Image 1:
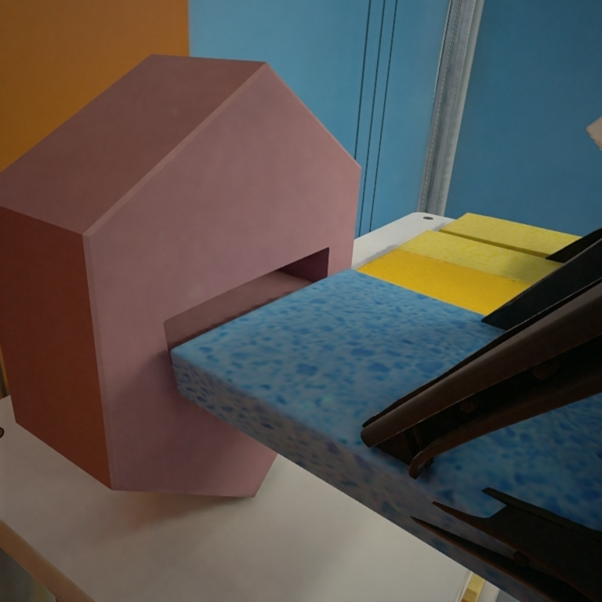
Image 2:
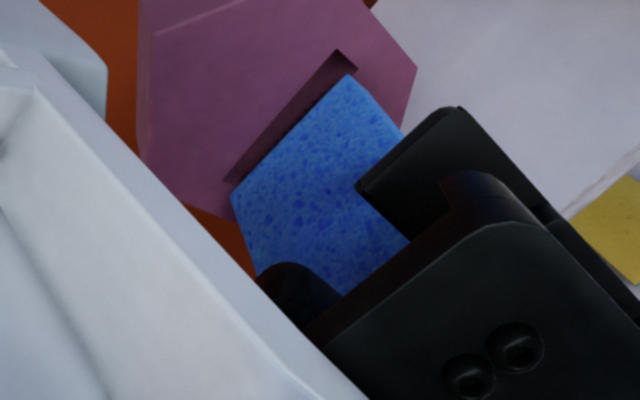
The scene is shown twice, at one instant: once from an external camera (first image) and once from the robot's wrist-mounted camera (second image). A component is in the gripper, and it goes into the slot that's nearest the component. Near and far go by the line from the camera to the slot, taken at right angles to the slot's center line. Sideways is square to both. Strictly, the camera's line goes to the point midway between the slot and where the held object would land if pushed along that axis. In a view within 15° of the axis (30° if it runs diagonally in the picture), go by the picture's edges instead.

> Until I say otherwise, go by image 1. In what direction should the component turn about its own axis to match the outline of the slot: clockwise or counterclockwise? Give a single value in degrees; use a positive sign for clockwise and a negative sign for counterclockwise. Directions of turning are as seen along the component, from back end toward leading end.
1
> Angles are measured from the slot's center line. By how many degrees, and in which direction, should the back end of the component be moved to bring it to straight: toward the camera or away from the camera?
2°, away from the camera
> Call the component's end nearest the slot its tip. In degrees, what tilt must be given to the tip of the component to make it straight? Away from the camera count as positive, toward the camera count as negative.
-2°
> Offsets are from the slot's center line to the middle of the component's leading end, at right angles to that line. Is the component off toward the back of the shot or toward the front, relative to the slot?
Toward the front
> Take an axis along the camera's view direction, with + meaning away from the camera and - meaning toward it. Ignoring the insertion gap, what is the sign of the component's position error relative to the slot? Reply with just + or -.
-
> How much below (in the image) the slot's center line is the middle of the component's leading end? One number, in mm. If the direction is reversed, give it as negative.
5
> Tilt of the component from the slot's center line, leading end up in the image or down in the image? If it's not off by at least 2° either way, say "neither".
Up
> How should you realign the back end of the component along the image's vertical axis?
Tilt it up
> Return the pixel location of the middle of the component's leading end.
(271, 321)
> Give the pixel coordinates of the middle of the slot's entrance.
(261, 299)
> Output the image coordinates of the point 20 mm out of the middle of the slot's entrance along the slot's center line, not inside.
(316, 318)
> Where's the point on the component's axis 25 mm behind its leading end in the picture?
(340, 352)
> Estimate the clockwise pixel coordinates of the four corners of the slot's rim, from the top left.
(165, 317), (330, 245), (326, 286), (168, 372)
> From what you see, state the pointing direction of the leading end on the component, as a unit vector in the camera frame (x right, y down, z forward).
[-0.78, -0.32, 0.54]
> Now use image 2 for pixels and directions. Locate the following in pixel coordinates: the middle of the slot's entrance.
(287, 126)
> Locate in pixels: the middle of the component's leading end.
(293, 143)
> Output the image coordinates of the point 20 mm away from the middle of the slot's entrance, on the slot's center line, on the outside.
(303, 152)
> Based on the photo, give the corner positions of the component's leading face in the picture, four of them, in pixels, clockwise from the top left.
(345, 71), (365, 89), (251, 203), (228, 193)
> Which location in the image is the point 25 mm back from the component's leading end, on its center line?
(313, 181)
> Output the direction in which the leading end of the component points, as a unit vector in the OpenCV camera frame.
[-0.36, -0.69, 0.63]
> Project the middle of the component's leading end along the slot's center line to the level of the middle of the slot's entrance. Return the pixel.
(288, 135)
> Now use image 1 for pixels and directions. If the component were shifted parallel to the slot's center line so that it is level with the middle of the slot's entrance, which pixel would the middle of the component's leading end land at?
(253, 314)
